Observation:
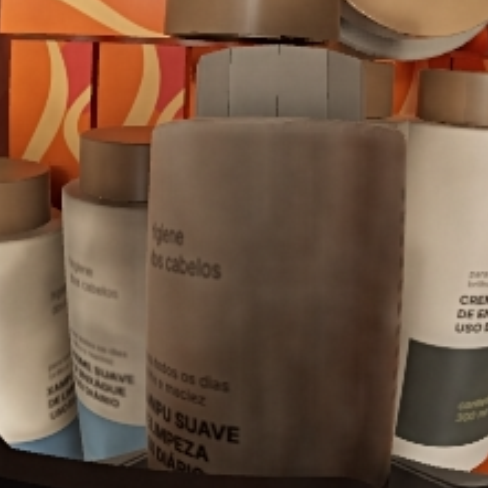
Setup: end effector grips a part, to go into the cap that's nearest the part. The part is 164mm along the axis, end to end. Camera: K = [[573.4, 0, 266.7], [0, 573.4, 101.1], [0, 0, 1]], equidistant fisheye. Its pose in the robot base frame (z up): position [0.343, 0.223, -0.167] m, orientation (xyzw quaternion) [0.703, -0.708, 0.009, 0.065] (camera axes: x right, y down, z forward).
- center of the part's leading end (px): [280, 66]
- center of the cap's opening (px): [251, 40]
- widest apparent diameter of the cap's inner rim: 157 px
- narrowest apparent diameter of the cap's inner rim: 6 px
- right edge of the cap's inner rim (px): [331, 44]
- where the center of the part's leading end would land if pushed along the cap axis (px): [282, 39]
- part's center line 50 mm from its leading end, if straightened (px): [270, 270]
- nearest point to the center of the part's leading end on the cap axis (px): [250, 64]

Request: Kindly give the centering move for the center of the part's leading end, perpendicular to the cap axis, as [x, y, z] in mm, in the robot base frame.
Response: [0.2, 6.0, -15.1]

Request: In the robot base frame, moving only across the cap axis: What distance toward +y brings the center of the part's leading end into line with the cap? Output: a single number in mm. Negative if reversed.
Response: 6.0

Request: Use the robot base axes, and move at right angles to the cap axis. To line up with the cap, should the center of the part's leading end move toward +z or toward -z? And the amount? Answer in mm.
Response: Hard to tell from this view: somewhere between 34.0 mm -z and 7.0 mm -z. A closer look or another angle would help.

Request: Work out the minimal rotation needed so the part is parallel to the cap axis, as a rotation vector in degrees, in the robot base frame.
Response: [-1, -13, 0]

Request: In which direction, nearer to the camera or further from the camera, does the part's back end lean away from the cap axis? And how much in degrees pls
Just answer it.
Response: nearer, 13°

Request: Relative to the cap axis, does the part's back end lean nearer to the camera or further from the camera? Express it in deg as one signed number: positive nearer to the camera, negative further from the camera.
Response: 13
